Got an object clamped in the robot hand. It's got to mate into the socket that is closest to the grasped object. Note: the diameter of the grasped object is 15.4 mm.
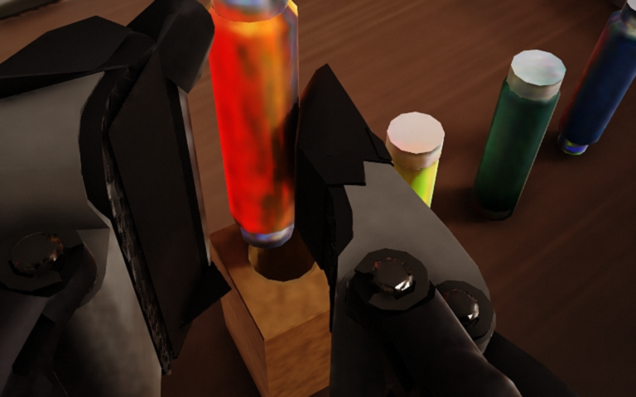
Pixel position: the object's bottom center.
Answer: (267, 227)
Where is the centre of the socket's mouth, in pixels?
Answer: (282, 251)
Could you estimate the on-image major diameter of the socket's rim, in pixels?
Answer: 69
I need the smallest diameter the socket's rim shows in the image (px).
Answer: 58
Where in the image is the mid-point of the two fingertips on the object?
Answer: (257, 105)
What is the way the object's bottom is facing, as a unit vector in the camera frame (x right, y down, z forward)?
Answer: [-0.01, 0.67, 0.74]
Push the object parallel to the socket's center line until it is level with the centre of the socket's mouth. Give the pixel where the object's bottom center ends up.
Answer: (268, 241)
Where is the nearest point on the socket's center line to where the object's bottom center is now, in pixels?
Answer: (282, 237)
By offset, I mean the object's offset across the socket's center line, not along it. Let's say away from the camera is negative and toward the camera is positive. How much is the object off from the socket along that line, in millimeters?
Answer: -2.8 mm
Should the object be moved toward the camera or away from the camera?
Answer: toward the camera
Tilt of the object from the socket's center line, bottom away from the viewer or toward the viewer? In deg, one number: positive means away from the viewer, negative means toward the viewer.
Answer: -5
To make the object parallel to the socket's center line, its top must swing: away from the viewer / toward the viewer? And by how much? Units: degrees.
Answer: 5° toward
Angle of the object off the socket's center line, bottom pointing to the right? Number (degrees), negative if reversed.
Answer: 0
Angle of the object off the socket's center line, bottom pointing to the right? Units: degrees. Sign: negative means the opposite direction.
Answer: 0
